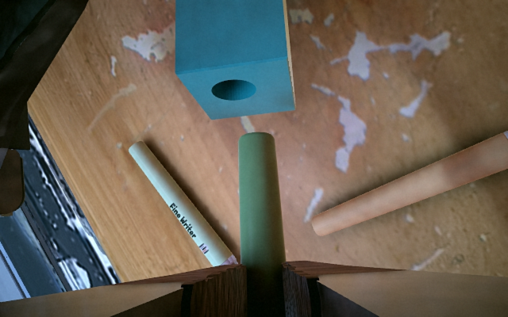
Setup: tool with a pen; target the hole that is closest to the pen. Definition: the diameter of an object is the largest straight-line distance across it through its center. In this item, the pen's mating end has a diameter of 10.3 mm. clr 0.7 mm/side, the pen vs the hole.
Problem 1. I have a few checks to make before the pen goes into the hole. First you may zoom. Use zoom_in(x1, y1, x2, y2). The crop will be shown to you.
zoom_in(160, 40, 400, 280)
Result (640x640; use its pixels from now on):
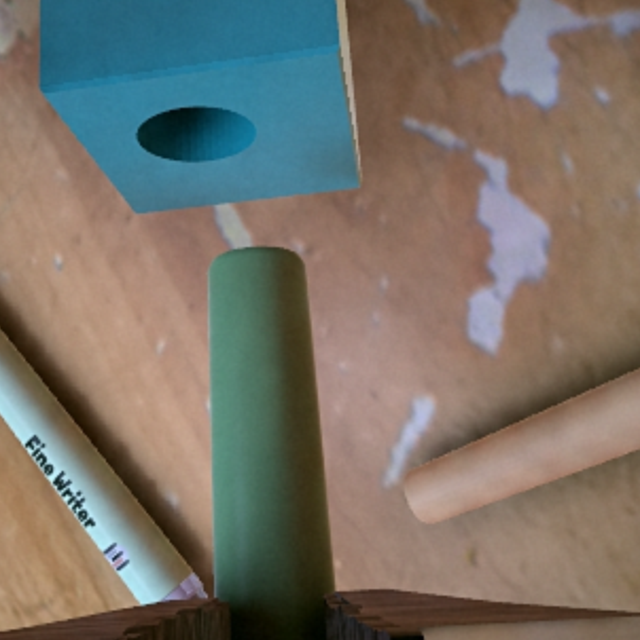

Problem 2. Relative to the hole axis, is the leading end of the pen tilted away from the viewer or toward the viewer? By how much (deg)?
1 degree away

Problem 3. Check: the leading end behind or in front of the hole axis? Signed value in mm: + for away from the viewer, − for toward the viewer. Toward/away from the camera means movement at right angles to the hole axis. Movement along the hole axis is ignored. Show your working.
Leading end at [256, 260], hole at [196, 135]
Gap along the axis ≈ 12.4 mm
Pushed straight in, it lands at [249, 141]
Its miss has a component of 8.3 px away from the viewer
Scale that way ≈ 4.68 px/mm
Offset = 8.3 / 4.68 = 1.8 mm
Final answer: 1.8

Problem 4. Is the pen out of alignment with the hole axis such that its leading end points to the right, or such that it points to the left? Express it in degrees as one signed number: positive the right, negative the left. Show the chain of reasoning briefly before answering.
Leading end at [256, 260]
30 mm back along its center line: [274, 586]
If it were straight, that would be at [275, 586]
The difference has a component of 0.8 px to the left
At about 11.64 px/mm, that's 0.8 / 11.64 = 0.1 mm
Its rear end leans asin(0.1 / 30) = 0° that way
Final answer: 0

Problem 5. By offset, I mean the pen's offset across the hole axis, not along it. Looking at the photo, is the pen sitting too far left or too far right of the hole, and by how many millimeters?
Too far right, 5.1 mm

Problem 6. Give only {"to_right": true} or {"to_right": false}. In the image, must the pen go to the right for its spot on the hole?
{"to_right": false}

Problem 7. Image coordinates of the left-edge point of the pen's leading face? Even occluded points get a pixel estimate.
[206, 262]

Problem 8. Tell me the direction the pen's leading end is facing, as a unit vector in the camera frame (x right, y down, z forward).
[-0.05, -0.95, 0.30]

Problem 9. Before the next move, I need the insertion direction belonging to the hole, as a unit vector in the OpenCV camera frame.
[-0.05, -0.96, 0.28]

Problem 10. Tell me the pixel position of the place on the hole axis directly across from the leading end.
[201, 256]
